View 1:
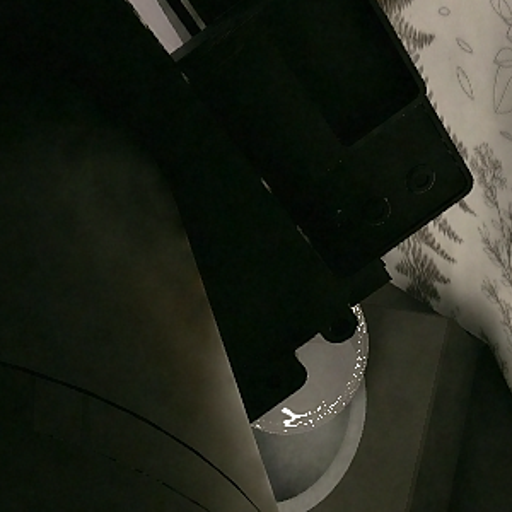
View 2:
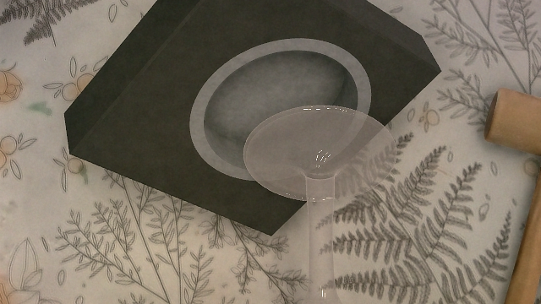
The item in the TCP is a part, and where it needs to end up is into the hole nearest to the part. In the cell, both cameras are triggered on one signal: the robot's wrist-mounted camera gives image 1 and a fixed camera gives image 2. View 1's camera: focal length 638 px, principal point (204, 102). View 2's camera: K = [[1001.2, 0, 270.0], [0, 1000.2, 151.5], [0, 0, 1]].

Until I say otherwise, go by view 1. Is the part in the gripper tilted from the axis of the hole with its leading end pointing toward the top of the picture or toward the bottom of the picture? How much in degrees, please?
Up, 1°

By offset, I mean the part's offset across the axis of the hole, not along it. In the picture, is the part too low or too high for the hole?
It's too high in the picture.

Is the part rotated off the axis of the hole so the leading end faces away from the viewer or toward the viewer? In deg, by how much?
Away, 17°

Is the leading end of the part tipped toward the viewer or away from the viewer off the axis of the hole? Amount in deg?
Away, 17°
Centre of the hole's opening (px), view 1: (273, 405)
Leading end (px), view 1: (285, 342)
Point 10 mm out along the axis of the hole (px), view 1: (259, 396)
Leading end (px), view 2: (319, 153)
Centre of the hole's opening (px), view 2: (281, 113)
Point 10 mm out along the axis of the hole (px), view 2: (287, 129)
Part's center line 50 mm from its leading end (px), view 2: (320, 249)
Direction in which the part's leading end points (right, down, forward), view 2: [0.02, -0.78, 0.62]
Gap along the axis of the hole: 10.3 mm
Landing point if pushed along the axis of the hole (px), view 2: (313, 137)
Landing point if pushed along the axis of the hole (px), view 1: (299, 352)

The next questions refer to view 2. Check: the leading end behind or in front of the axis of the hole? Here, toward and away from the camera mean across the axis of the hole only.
Behind

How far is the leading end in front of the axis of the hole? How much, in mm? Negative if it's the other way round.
-20.9
